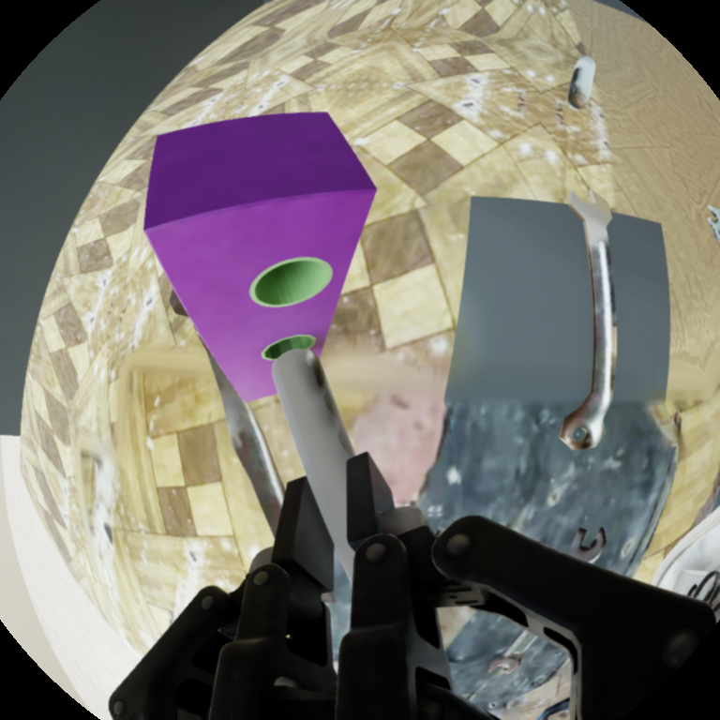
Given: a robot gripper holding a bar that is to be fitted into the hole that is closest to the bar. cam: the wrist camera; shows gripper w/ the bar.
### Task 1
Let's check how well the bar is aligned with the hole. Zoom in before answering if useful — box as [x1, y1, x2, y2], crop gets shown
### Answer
[220, 280, 480, 540]
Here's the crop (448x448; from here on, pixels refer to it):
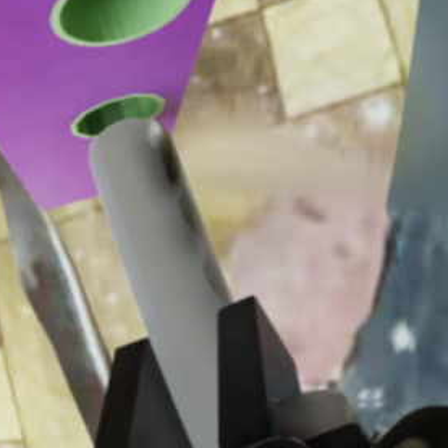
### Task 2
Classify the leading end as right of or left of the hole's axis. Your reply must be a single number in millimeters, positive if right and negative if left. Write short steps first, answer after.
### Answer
Leading end at (122, 125), hole at (118, 117)
Gap along the axis ≈ 2.3 mm
Pushed straight in, it lands at (119, 116)
Its miss has a component of 1.3 px right
Scale that way ≈ 4.28 px/mm
Offset = 1.3 / 4.28 = 0.3 mm
Final answer: 0.3
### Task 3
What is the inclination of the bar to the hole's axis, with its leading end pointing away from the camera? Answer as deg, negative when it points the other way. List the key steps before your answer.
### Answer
If it were straight, the bar would be seen about 71° from end-on
It's seen about 68° from end-on
Its back end leans 71 - 68 = 3° toward the camera, so its leading end points away from the camera
Final answer: 3
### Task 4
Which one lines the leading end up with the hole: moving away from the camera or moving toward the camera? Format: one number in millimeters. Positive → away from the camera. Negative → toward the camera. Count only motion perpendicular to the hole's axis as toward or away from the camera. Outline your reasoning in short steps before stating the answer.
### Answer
Leading end at (122, 125), hole at (118, 117)
Gap along the axis ≈ 2.3 mm
Pushed straight in, it lands at (119, 116)
Its miss has a component of 0.6 px toward the camera
Scale that way ≈ 1.48 px/mm
Offset = 0.6 / 1.48 = 0.4 mm
Final answer: 0.4
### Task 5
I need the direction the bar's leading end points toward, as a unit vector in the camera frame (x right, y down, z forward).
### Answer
[-0.36, -0.89, 0.28]
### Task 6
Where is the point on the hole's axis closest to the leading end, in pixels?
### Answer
(121, 126)
